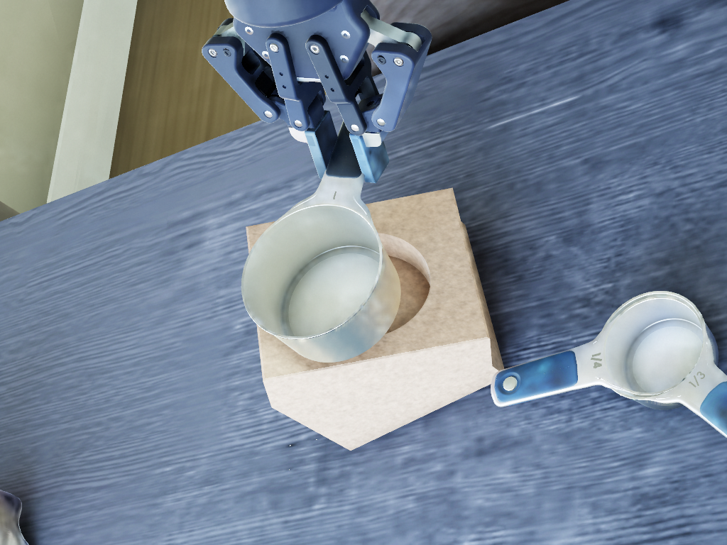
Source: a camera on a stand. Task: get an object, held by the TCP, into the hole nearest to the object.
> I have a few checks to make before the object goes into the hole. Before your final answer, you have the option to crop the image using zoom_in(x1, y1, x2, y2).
zoom_in(160, 160, 500, 500)
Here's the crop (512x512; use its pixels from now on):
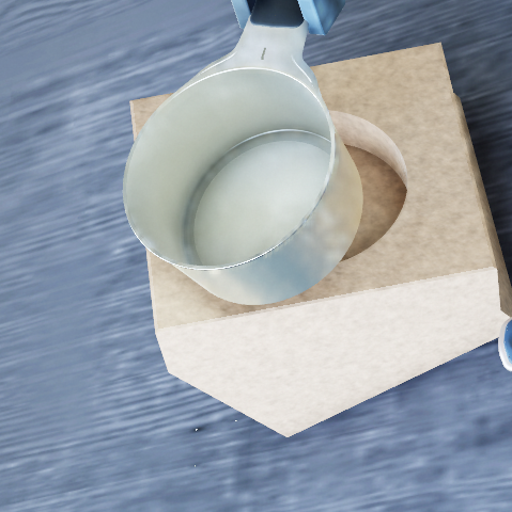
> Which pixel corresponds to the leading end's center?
(271, 216)
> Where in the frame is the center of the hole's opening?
(307, 186)
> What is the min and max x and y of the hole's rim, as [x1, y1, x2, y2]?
[209, 109, 407, 268]
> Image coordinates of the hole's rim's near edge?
(325, 266)
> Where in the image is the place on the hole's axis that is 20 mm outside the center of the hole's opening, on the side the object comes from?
(301, 157)
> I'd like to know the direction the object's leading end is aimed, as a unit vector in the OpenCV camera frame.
[0.36, 0.45, 0.81]
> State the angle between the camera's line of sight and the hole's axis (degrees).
38
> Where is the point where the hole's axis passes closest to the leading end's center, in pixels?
(300, 150)
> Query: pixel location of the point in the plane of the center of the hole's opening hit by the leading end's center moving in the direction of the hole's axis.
(280, 252)
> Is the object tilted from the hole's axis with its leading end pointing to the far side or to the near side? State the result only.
far side
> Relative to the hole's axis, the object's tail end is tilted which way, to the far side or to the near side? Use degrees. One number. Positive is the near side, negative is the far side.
+6
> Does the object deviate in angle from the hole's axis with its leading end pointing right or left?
right
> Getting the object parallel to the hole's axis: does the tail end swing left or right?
right
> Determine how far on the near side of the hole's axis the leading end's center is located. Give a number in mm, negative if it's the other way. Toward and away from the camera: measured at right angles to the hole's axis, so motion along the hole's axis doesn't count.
+29.9
